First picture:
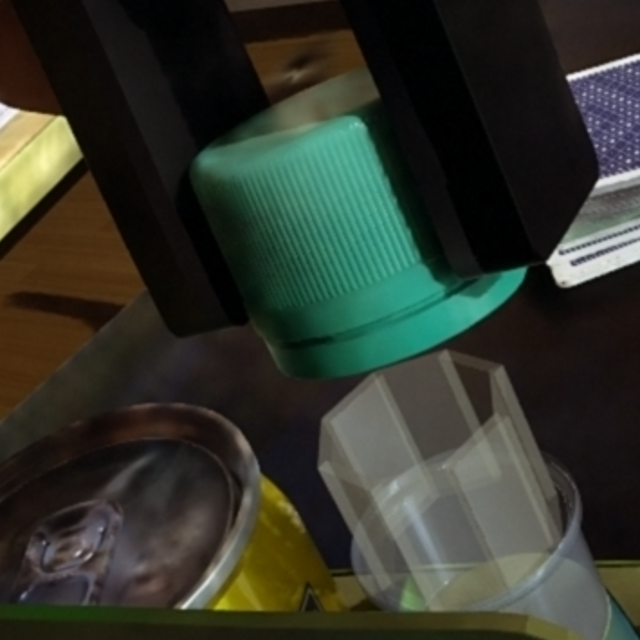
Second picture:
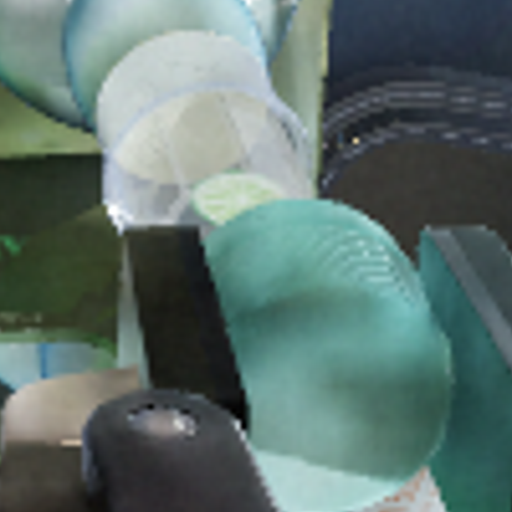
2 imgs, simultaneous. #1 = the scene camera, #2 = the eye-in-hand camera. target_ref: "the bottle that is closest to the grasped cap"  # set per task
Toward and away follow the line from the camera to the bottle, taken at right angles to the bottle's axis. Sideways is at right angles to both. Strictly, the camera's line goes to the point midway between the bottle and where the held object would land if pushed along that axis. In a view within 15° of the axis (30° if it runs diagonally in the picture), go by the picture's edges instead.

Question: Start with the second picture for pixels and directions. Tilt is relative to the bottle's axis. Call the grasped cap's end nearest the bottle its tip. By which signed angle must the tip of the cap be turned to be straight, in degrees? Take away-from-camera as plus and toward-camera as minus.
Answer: -13°
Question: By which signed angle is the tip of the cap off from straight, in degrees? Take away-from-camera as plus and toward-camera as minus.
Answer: +13°
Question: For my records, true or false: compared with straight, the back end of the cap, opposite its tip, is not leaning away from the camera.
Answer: True
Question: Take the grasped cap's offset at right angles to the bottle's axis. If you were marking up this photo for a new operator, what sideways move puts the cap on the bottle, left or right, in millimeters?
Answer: Left, 3.4 mm
